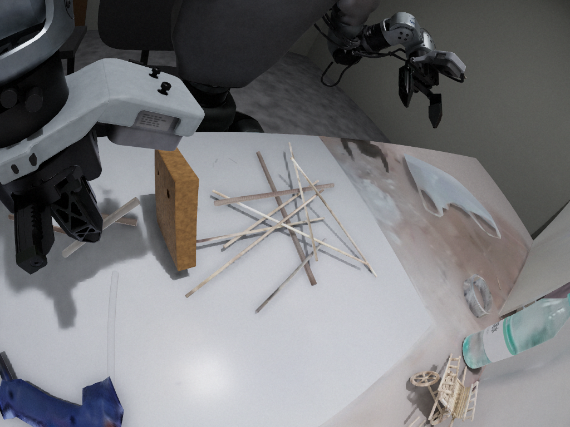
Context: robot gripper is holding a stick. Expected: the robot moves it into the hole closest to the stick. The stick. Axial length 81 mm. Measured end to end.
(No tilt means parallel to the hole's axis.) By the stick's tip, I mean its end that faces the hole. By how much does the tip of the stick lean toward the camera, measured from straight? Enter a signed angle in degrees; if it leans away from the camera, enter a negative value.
20°

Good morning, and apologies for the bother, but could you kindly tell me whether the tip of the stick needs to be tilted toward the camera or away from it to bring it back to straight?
Away

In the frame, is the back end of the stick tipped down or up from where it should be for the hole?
down

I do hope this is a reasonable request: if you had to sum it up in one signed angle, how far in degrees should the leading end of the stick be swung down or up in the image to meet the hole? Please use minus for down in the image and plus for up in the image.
-22°

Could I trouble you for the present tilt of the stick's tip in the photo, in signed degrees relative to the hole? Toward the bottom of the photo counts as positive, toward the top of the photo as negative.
-22°

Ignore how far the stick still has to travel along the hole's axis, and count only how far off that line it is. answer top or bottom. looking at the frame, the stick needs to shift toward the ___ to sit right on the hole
top

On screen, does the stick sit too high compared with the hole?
No

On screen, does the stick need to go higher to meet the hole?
Yes
